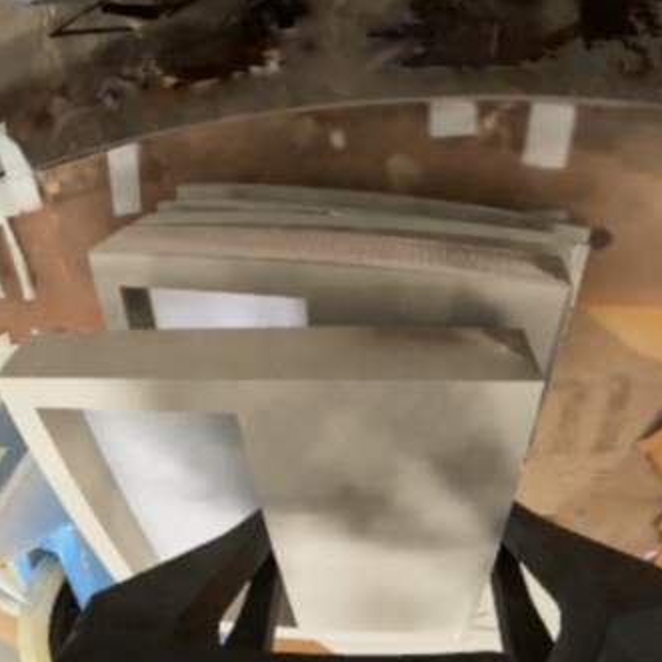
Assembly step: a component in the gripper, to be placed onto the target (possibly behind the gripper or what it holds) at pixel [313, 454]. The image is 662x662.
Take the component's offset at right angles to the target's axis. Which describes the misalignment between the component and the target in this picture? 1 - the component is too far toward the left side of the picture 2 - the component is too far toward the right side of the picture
1
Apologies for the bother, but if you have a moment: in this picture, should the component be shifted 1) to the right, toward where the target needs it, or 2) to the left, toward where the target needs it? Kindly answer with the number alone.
1
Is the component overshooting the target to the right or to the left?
left
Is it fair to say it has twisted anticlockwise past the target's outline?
Yes
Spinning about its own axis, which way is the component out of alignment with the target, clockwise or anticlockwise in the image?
It's out anticlockwise.
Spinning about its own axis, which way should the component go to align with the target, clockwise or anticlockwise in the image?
It should go clockwise.
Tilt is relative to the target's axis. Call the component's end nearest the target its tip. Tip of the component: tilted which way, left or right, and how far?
7° to the left
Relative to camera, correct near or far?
Near
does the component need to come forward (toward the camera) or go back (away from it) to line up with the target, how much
forward, 13.2 mm
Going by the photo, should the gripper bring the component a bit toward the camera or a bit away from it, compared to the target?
A bit toward the camera, 13.2 mm.
